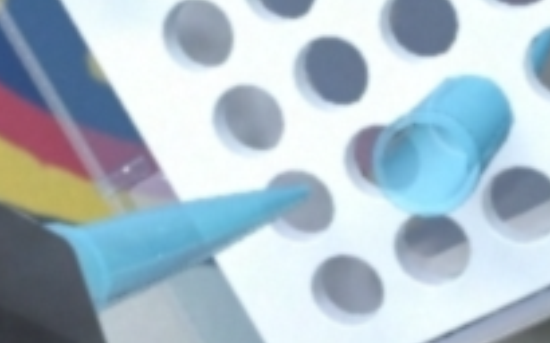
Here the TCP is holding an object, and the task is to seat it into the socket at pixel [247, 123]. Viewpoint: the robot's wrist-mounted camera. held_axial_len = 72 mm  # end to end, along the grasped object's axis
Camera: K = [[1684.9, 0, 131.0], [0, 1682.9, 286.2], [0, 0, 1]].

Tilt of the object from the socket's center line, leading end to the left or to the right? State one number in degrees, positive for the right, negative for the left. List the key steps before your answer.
Leading end at (304, 192)
30 mm back along its center line: (182, 235)
If it were straight, that would be at (203, 284)
The difference has a component of 23.5 px to the left
At about 10.64 px/mm, that's 23.5 / 10.64 = 2.2 mm
Its back end leans asin(2.2 / 30) = 4° that way, so its leading end points to the right
Answer: +4

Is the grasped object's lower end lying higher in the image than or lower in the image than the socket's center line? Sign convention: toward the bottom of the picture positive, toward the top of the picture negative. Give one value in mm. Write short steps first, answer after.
Leading end at (304, 192), socket at (247, 123)
Gap along the axis ≈ 2.2 mm
Pushed straight in, it lands at (310, 186)
Its miss has a component of 56.1 px toward the bottom of the picture
Scale that way ≈ 9.14 px/mm
Offset = 56.1 / 9.14 = 6.1 mm
Answer: +6.1

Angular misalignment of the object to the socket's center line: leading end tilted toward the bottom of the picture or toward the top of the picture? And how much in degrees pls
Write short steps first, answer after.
Leading end at (304, 192)
30 mm back along its center line: (182, 235)
If it were straight, that would be at (203, 284)
The difference has a component of 44.5 px toward the top of the picture
At about 10.61 px/mm, that's 44.5 / 10.61 = 4.2 mm
Its back end leans asin(4.2 / 30) = 8° that way, so its leading end points toward the bottom of the picture
Answer: 8° down
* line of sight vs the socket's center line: 24°
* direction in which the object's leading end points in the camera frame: [0.45, -0.18, 0.87]
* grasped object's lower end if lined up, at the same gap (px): (240, 128)
